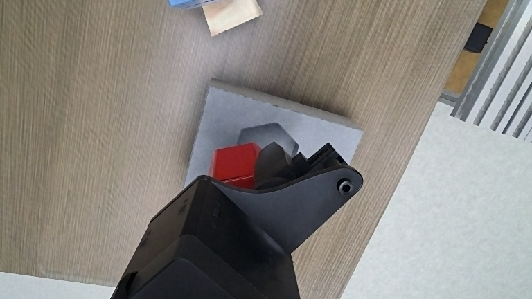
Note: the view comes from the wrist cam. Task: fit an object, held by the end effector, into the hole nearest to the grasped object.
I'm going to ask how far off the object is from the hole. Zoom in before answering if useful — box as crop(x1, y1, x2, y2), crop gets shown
crop(110, 69, 340, 299)
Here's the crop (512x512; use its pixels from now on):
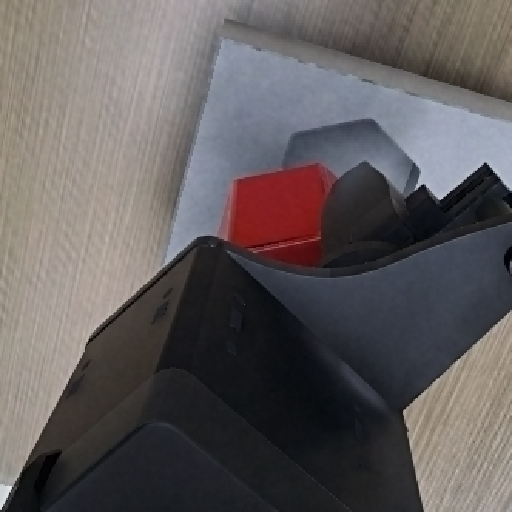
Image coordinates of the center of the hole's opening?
(345, 188)
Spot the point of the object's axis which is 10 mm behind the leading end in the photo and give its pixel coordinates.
(296, 256)
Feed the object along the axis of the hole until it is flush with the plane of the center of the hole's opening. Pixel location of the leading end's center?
(291, 200)
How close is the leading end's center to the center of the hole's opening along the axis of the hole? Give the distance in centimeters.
2.49 cm
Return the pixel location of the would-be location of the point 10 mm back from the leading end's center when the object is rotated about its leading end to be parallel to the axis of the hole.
(296, 256)
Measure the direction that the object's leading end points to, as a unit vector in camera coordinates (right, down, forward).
[-0.11, -0.37, 0.92]
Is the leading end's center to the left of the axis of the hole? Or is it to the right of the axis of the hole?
Left
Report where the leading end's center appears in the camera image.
(295, 238)
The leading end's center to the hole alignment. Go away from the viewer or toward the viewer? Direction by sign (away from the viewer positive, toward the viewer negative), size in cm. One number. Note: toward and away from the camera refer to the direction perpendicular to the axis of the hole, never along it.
-0.07
